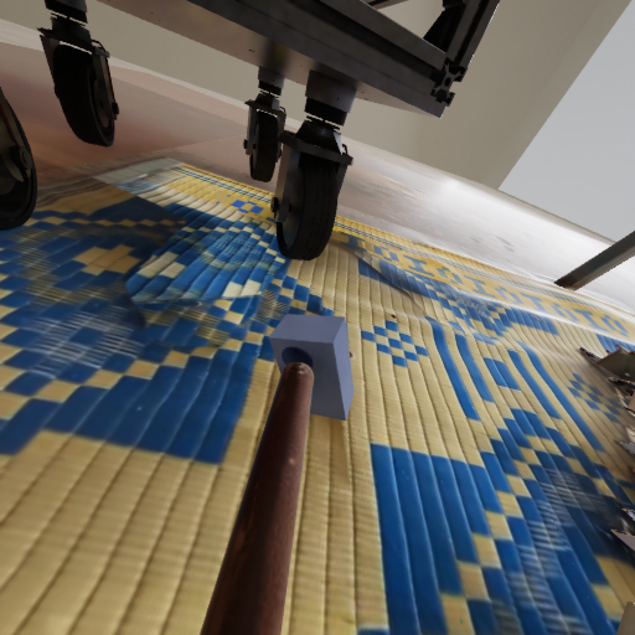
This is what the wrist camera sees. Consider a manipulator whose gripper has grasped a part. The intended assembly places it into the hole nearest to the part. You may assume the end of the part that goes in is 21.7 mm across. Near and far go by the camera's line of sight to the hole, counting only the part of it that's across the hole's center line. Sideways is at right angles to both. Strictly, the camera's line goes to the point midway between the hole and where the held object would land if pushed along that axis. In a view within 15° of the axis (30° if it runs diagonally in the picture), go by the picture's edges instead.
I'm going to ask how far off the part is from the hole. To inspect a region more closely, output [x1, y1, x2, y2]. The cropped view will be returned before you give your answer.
[180, 310, 360, 490]
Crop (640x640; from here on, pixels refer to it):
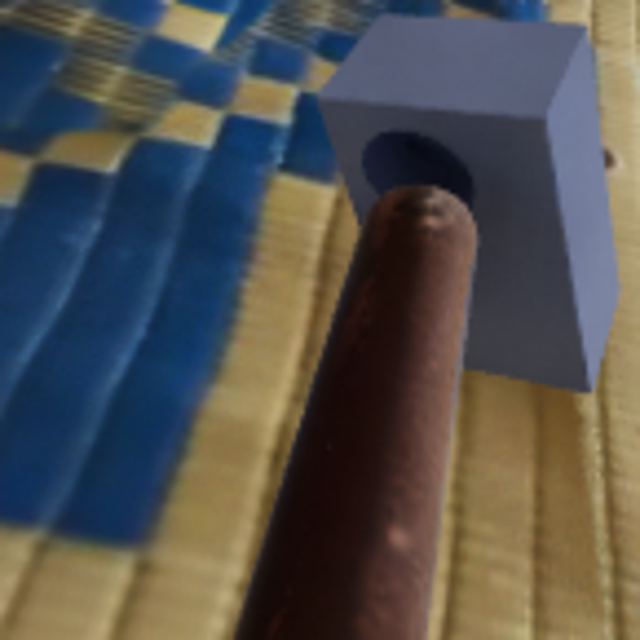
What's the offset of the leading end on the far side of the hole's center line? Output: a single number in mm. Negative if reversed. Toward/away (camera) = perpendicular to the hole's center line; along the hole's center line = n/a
-3.1
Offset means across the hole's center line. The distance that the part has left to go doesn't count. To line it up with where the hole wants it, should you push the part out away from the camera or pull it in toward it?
Push out
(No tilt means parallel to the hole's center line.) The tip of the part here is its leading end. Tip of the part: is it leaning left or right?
Left.
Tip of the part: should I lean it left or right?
Right.
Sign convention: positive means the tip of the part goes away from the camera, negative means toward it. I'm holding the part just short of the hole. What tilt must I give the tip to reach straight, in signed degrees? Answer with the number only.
-13
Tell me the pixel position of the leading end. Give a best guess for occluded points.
(421, 226)
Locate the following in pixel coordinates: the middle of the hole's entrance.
(417, 178)
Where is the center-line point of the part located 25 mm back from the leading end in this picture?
(399, 327)
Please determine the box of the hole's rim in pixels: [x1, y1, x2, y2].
[361, 130, 475, 222]
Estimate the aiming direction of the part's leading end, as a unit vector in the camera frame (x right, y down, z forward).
[0.08, -0.45, 0.89]
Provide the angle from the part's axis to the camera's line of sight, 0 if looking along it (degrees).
41 degrees
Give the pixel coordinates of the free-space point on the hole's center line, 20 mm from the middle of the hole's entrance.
(374, 251)
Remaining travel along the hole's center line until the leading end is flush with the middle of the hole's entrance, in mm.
12.2 mm
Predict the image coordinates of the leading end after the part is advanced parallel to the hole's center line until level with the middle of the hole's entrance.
(445, 182)
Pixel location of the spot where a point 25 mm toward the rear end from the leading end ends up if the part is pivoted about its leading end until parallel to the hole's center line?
(363, 334)
